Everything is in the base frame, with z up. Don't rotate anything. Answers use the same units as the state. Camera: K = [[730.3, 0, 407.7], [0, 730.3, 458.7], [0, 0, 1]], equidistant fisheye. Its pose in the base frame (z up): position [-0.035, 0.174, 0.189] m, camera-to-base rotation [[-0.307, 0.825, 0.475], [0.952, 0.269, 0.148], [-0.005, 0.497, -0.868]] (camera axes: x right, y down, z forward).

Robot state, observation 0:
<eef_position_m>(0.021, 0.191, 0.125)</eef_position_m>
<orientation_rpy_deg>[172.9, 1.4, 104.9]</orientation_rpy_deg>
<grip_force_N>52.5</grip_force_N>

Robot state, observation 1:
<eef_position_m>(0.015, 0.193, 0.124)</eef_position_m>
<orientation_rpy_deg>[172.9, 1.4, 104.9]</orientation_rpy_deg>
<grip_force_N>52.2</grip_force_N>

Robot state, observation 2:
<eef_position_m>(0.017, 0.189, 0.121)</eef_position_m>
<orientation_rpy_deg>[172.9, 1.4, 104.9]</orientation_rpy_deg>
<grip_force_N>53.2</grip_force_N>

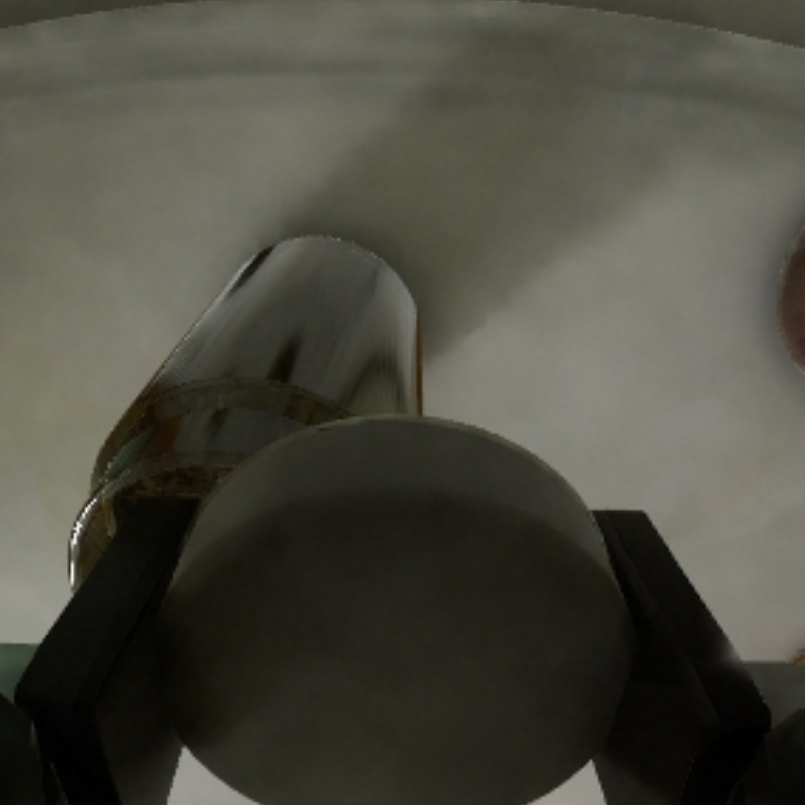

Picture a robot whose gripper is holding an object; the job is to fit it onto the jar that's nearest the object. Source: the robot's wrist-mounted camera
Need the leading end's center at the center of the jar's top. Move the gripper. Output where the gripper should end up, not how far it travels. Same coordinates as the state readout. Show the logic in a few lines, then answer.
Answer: Now at (0.017, 0.189, 0.121)
Move by (0.007, -0.017, -0.002)
x: 0.017 + 0.007 = 0.024
y: 0.189 - 0.017 = 0.172
z: 0.121 - 0.002 = 0.119
Answer: (0.024, 0.172, 0.119)

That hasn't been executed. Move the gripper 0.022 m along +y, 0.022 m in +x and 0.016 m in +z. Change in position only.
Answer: (0.022, 0.022, 0.016)

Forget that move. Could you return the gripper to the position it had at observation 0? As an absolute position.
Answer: (0.021, 0.191, 0.125)
